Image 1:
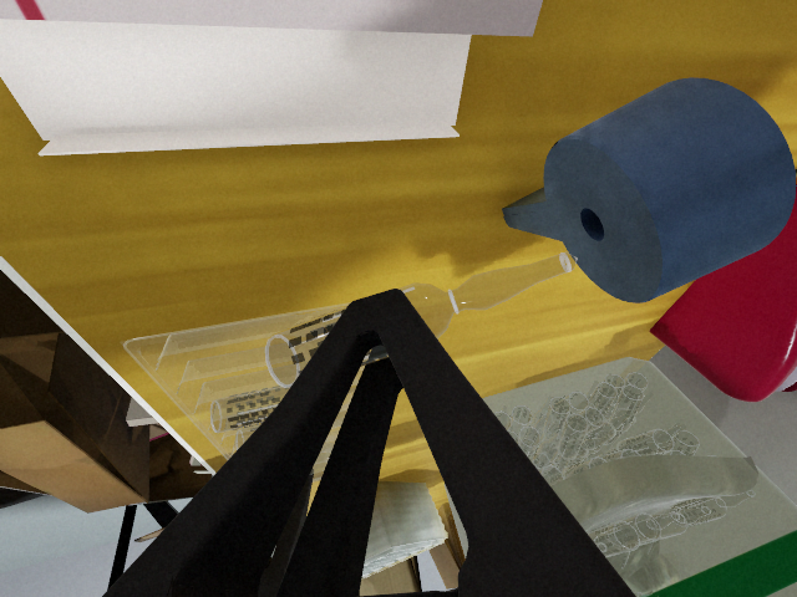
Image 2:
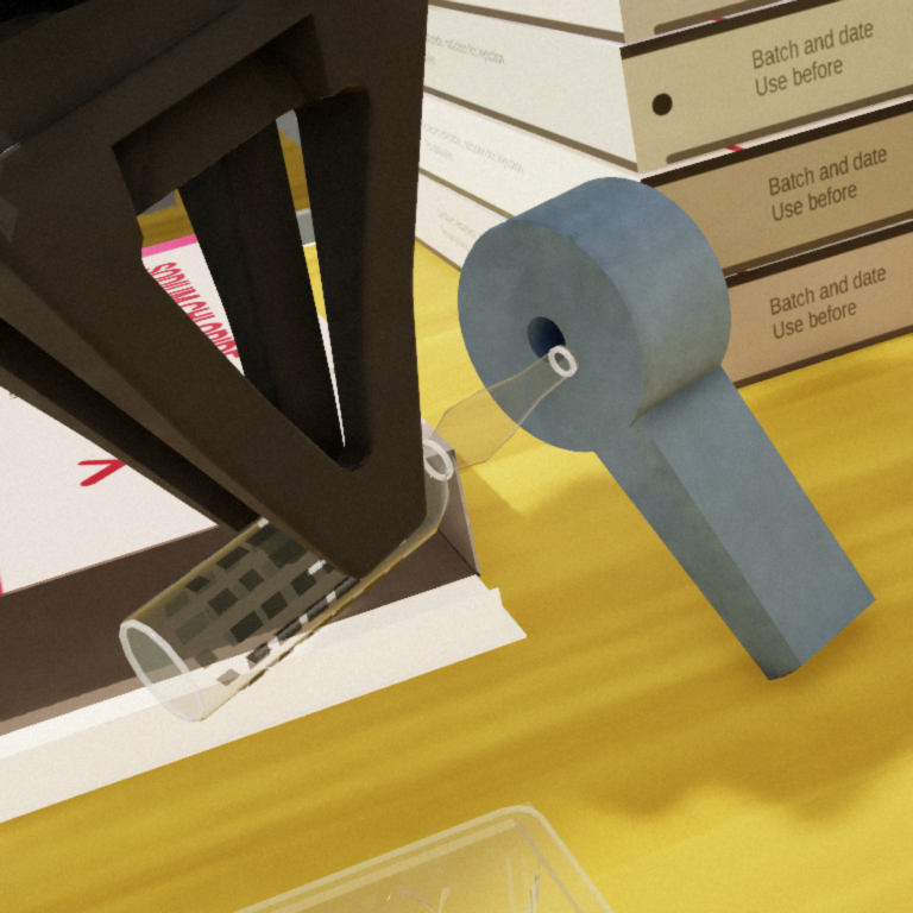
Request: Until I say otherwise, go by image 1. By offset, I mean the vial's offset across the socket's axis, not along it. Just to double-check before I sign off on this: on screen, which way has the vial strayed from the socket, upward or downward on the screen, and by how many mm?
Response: Downward, 6 mm
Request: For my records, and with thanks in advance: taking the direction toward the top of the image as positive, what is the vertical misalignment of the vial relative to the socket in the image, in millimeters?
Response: -6 mm
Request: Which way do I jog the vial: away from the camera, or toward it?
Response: toward
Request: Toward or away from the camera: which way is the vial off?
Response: Away from the camera
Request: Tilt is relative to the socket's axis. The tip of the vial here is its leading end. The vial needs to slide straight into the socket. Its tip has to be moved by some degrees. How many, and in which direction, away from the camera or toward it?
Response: 3 degrees, away from the camera.
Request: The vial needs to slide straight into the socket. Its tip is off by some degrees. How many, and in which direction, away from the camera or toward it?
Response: 3 degrees, toward the camera.
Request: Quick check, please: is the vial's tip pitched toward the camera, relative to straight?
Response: Yes
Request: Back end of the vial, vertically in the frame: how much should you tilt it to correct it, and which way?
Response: 7°, down
